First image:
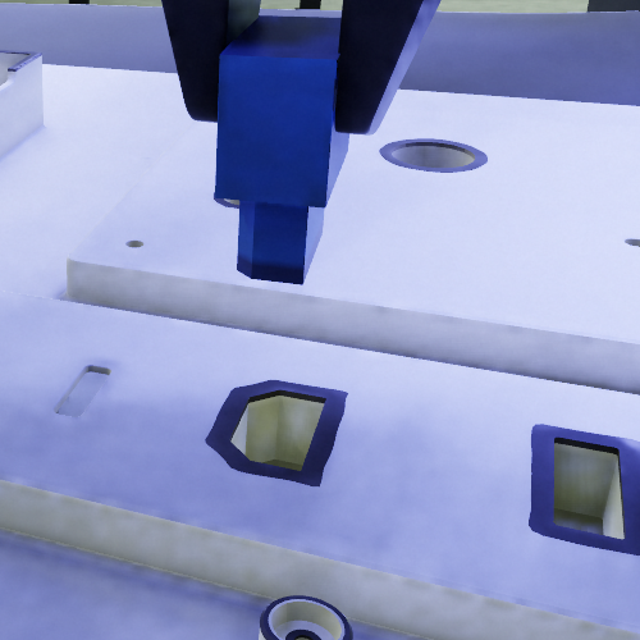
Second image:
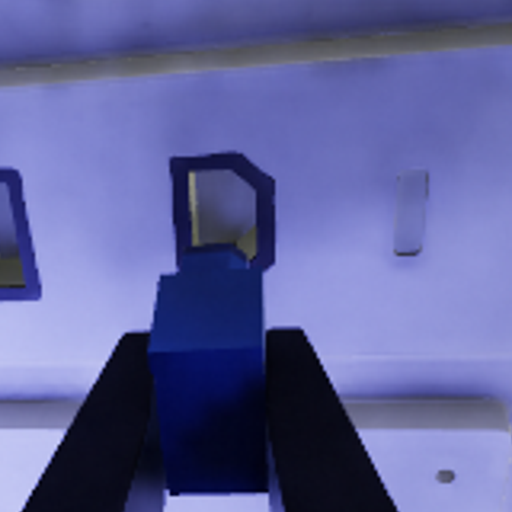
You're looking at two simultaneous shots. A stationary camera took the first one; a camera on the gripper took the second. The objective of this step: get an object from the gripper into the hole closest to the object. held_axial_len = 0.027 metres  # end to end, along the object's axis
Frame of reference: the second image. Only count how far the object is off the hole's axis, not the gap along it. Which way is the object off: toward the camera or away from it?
Toward the camera, 3 mm.
